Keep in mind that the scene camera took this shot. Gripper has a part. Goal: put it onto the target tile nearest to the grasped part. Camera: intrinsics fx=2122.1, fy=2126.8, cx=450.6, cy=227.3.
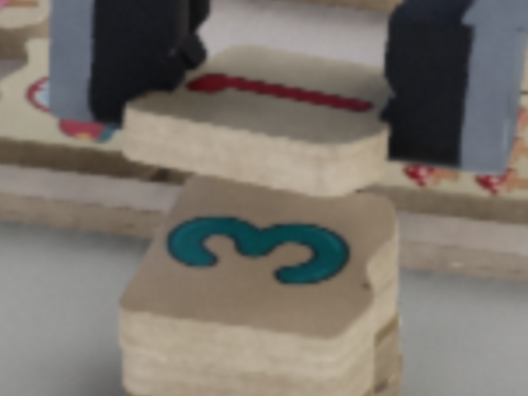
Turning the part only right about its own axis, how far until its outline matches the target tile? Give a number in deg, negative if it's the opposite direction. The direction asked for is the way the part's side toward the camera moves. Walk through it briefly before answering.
Across its bottom, its midline runs from [178, 120] to [404, 162]
Matched to the target tile, that would run from [171, 124] to [408, 156]
So it's rolled about 9° left
=> 9
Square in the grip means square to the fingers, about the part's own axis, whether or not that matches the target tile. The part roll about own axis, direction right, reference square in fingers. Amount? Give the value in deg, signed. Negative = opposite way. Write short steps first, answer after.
Across its bottom, its midline runs from [178, 120] to [404, 162]
Square in the fingers, that would run from [171, 124] to [408, 156]
So it's rolled about 9° left
=> -9
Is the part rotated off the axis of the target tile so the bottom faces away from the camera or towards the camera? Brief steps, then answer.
If it were straight, the part would be seen about 64° from end-on
It's seen about 73° from end-on
Its top leans 73 - 64 = 9° away from the camera, so its bottom points towards the camera
=> Towards
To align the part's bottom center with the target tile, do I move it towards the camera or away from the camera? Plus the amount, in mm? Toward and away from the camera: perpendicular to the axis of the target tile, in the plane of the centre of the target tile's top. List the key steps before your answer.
Bottom at [289, 140], target tile at [269, 250]
Gap along the axis ≈ 13.9 mm
Pushed straight on, it lands at [285, 245]
Its miss has a component of 5.6 px away from the camera
Scale that way ≈ 4.1 px/mm
Offset = 5.6 / 4.1 = 1.4 mm
=> Towards, 1.4 mm
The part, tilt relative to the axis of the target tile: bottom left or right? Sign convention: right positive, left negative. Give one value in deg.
-2
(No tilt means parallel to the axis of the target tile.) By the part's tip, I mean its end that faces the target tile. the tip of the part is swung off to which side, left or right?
left
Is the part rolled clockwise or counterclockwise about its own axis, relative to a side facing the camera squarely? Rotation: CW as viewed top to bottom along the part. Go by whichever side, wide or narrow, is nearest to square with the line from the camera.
Clockwise
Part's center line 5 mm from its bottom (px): [293, 99]
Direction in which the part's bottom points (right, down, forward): [-0.10, 0.94, 0.32]
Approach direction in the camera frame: [-0.07, 0.88, 0.48]
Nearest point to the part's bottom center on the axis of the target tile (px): [273, 145]
